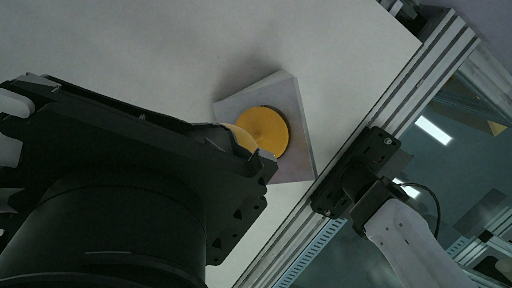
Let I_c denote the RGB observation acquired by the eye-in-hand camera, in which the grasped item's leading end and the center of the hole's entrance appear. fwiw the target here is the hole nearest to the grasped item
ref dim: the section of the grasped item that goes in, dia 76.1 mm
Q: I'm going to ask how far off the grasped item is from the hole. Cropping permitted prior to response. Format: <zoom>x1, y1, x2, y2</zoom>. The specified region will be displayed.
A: <zoom>220, 100, 320, 200</zoom>
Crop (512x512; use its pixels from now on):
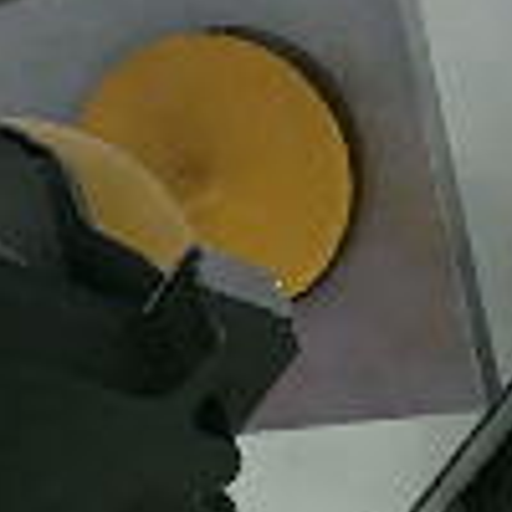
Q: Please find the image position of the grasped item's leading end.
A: (208, 178)
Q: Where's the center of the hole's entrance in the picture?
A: (228, 172)
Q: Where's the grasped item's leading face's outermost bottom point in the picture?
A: (247, 313)
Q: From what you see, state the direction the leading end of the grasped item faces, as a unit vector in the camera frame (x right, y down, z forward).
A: [0.35, -0.27, 0.90]
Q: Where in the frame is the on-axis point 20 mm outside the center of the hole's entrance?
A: (191, 180)
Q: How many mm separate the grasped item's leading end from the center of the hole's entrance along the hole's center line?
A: Can't tell exactly from this far: probably 0 to 31 mm. A closer look would settle it.
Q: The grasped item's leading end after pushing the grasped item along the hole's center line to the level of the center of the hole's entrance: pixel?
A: (228, 173)
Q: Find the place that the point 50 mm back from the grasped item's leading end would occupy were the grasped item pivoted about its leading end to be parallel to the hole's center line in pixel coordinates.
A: (104, 201)
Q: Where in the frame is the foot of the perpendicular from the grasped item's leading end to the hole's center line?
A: (208, 176)
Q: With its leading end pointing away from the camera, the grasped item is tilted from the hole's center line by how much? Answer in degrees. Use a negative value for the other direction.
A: +7
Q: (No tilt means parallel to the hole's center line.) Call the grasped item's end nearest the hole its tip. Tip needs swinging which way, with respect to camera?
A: Toward the camera.
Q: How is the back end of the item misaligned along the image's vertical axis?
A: Tilted down
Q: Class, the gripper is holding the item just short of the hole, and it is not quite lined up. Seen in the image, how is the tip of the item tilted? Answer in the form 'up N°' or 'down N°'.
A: up 9°
